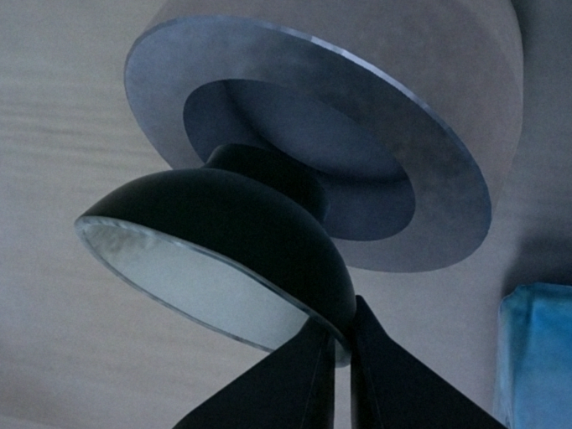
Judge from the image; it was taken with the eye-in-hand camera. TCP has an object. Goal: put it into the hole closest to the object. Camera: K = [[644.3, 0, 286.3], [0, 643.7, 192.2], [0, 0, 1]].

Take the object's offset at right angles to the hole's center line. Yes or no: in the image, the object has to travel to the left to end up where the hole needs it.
No
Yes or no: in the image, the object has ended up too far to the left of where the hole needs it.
Yes
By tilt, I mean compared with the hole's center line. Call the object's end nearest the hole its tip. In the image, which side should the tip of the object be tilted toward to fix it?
Right
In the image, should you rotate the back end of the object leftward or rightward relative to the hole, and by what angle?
Leftward, 2°
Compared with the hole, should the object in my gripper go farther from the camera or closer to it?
It should go closer to the camera.
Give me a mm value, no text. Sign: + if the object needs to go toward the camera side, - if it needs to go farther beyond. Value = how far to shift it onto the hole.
5
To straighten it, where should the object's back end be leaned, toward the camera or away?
It should be leaned toward the camera.
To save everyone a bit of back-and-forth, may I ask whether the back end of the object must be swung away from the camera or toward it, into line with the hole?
Toward
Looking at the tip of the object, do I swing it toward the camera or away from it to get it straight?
Away
